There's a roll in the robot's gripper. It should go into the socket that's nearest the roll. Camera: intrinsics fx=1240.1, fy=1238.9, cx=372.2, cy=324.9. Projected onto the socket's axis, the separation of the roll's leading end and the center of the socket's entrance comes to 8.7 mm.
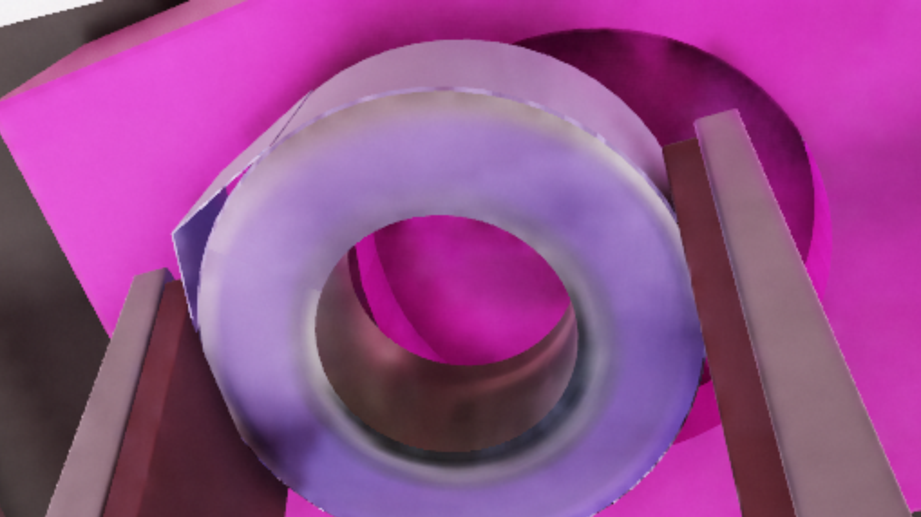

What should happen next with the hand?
Move the roll 13 mm to the right and 2 mm further from the camera. Then guide it straight in.
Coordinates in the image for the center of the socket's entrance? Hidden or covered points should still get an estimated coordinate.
[573, 254]
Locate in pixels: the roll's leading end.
[446, 257]
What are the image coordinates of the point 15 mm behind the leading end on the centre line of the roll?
[429, 322]
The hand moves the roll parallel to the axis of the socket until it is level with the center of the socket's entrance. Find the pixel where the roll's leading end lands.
[454, 225]
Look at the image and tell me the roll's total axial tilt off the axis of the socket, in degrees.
0°
